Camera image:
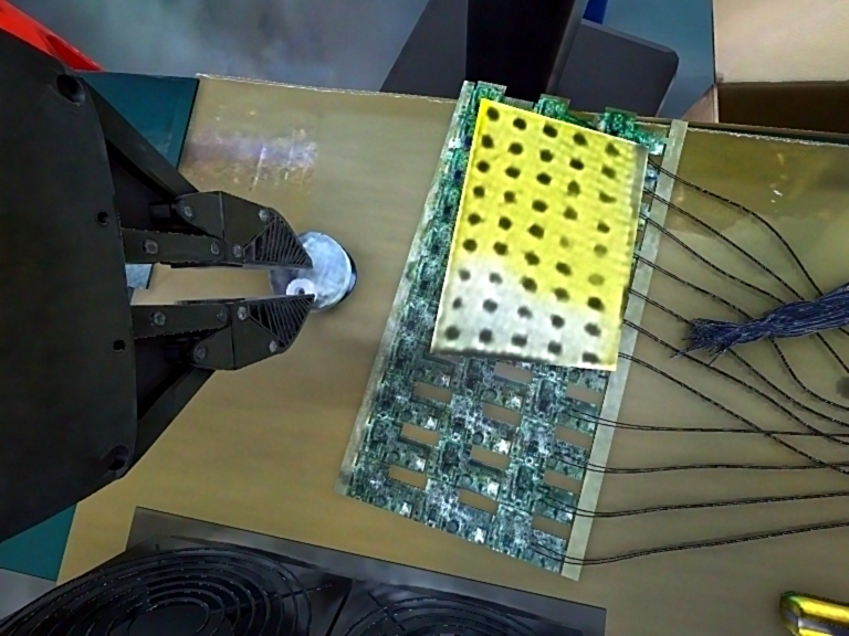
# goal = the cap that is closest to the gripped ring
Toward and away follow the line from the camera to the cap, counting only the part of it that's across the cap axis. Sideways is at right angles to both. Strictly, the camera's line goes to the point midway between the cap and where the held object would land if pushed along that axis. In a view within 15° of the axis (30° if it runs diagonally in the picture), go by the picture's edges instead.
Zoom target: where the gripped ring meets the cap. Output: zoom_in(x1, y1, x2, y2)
zoom_in(190, 210, 390, 410)
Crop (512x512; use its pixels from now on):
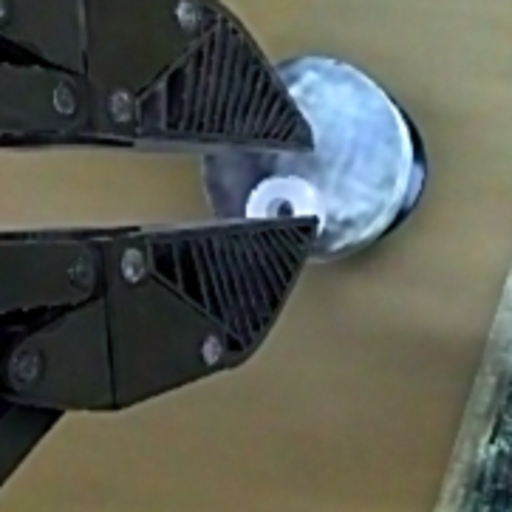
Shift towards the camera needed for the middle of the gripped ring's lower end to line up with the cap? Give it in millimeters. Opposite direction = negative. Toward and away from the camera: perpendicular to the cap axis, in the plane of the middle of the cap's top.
-8.1
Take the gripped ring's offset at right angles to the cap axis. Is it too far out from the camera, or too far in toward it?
Too far in toward the camera, 8.1 mm.
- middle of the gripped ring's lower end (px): x=290, y=213
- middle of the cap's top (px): x=298, y=154
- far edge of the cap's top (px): x=214, y=107
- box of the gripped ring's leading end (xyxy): [255, 176, 326, 250]
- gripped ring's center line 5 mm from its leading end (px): x=280, y=211
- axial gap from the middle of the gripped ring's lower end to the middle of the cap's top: 5.1 mm
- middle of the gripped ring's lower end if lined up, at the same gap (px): x=288, y=148
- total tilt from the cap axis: 7°
